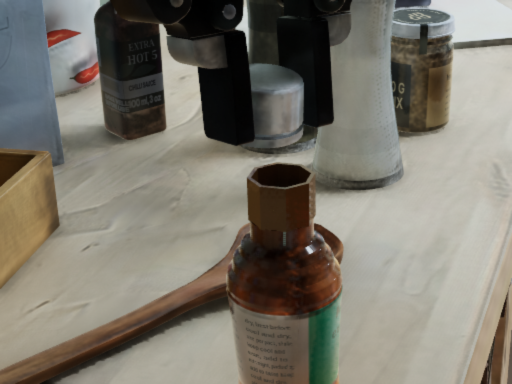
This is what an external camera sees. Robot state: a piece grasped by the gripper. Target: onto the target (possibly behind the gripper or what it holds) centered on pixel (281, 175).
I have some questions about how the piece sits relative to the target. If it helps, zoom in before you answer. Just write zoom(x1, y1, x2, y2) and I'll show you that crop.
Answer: zoom(170, 40, 340, 210)
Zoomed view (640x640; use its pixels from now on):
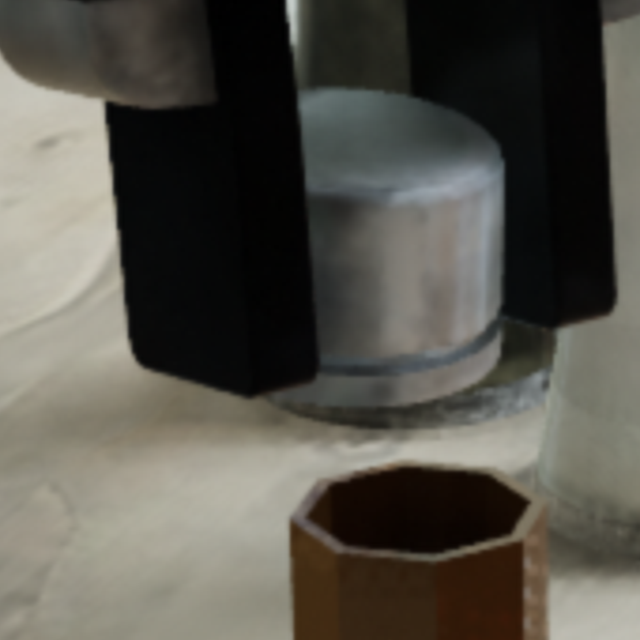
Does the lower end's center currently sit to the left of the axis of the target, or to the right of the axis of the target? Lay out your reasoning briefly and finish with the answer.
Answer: Lower end at (342,340), target at (417,509)
Gap along the axis ≈ 15.7 mm
Pushed straight on, it lands at (346,495)
Its miss has a component of 70.6 px to the left
Scale that way ≈ 10.61 px/mm
Offset = 70.6 / 10.61 = 6.7 mm
Final answer: left
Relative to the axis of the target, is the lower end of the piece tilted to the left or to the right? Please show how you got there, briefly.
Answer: Lower end at (342,340)
20 mm back along its center line: (355,139)
If it were straight, that would be at (336,134)
The difference has a component of 19.0 px to the right
At about 11.01 px/mm, that's 19.0 / 11.01 = 1.7 mm
Its rear end leans asin(1.7 / 20) = 5° that way, so its lower end points to the left
Final answer: left
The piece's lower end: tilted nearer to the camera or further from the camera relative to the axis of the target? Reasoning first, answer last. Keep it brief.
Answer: If it were straight, the piece would be seen about 69° from end-on
It's seen about 66° from end-on
Its rear end leans 69 - 66 = 3° nearer to the camera, so its lower end points further from the camera
Final answer: further
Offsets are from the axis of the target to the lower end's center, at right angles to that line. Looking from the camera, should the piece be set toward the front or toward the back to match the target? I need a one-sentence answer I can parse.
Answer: It should be set toward the front.
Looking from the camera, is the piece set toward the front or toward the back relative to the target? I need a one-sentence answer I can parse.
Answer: It is set toward the back.
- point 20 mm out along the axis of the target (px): (413,308)
